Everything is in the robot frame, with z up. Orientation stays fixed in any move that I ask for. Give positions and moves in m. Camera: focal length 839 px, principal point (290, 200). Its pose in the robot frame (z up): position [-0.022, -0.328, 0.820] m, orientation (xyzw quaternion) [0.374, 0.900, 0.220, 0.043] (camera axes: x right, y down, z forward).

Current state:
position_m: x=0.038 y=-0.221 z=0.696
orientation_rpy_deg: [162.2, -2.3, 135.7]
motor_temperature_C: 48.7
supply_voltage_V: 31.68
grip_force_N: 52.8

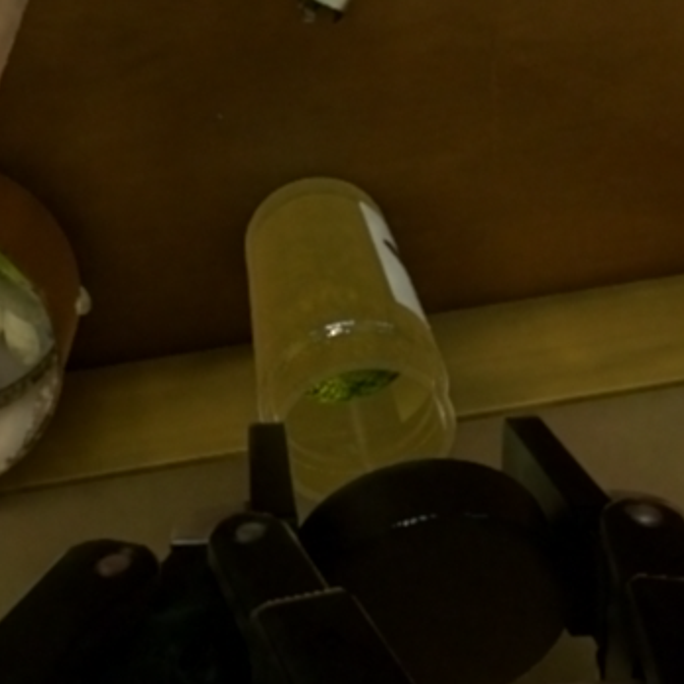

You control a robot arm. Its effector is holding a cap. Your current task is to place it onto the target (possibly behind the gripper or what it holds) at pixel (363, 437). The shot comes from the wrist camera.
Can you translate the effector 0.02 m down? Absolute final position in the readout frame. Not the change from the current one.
x=0.038 y=-0.221 z=0.676
